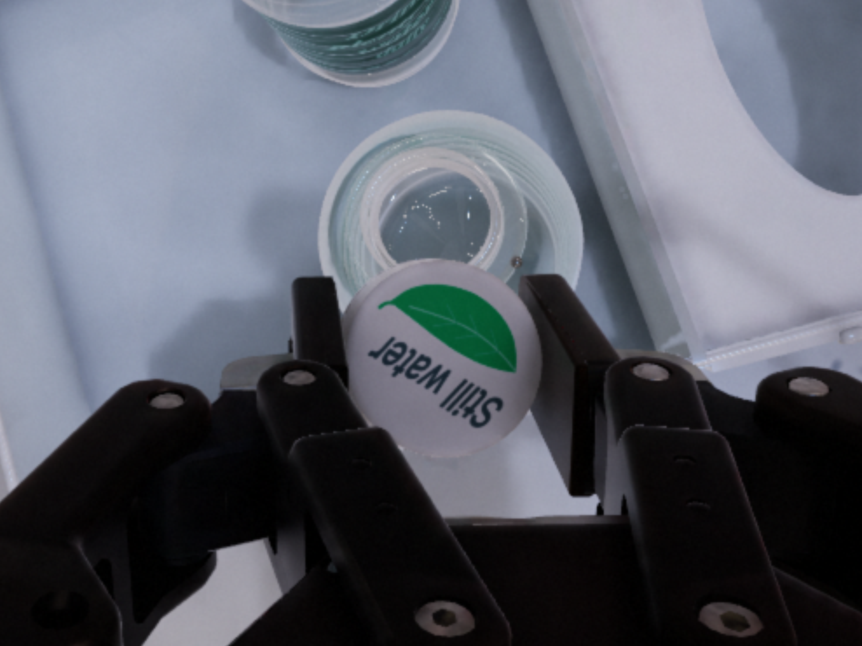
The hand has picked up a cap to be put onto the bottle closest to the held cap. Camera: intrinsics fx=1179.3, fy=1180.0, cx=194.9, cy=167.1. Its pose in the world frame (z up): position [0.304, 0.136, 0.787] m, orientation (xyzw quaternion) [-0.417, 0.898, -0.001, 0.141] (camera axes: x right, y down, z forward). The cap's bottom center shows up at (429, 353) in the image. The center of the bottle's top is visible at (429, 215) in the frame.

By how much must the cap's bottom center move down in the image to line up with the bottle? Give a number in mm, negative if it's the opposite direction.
-24
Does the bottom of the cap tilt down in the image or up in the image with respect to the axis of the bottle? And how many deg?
1 degree up
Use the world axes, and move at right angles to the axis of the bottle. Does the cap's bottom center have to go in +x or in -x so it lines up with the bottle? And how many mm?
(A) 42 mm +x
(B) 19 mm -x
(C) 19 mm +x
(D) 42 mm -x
C
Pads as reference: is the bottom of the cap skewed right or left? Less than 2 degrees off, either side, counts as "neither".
neither
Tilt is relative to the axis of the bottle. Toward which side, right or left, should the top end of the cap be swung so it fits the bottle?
left
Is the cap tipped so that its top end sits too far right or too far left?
right
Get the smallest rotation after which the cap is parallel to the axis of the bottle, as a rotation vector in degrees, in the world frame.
[-9, 8, 0]
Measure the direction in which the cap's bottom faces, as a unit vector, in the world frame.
[0.15, 0.15, -0.98]
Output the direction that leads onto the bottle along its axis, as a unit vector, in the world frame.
[0.00, 0.00, -1.00]
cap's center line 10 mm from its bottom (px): (439, 356)
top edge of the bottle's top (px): (427, 145)
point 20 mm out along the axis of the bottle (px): (421, 206)
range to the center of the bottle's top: 21.8 cm
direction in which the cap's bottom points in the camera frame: [0.04, 0.11, 0.99]
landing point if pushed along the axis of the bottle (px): (431, 352)
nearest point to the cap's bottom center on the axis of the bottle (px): (427, 213)
